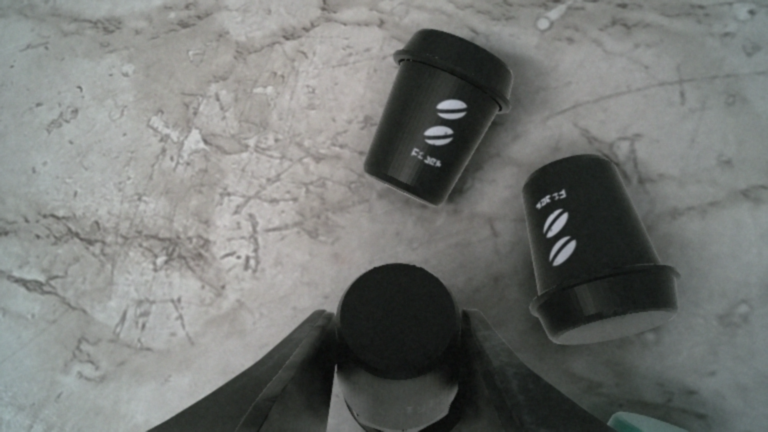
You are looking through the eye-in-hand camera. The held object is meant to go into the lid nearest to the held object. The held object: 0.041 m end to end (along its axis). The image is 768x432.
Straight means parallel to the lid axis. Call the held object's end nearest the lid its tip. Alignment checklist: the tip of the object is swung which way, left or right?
left
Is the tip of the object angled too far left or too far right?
Too far left
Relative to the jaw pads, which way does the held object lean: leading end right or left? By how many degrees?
1° left
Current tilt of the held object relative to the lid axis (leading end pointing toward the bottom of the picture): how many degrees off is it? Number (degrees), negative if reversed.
18
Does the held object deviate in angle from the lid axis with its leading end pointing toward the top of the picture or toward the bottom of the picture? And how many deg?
18° down
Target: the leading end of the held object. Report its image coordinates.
(398, 375)
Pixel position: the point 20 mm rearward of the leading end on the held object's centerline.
(398, 348)
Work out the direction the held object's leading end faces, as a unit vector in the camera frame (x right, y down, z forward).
[0.03, 0.53, 0.85]
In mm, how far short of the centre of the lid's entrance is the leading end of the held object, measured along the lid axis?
Hard to tell from nearly end-on: probably 3 to 21 mm. A look from the side would settle it.
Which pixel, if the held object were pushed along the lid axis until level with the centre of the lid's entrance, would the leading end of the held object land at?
(403, 375)
